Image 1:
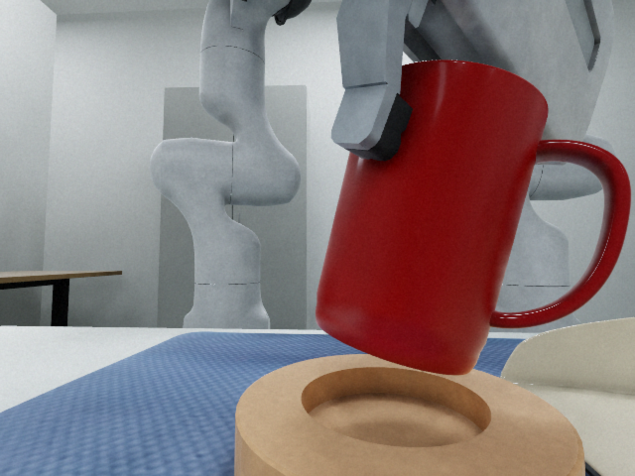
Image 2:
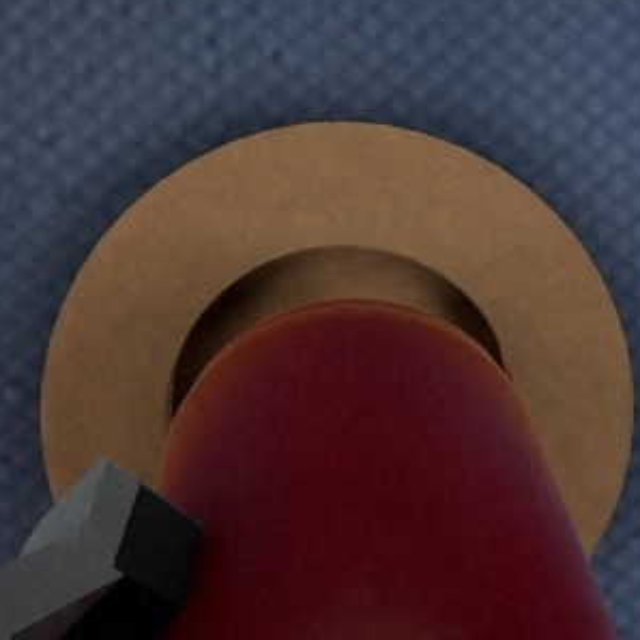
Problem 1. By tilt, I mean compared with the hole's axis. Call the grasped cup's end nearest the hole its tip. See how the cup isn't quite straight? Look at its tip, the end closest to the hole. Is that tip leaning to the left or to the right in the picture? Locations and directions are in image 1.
Left
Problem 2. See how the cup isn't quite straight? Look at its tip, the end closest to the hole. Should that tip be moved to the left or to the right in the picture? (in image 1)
Right
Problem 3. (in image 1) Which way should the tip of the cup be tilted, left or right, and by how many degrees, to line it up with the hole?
Right, 15 degrees
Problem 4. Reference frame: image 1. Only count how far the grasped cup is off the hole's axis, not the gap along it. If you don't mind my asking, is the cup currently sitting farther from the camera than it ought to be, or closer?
farther
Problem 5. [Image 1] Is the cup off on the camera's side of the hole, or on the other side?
the other side
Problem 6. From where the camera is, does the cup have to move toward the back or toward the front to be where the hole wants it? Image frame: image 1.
front
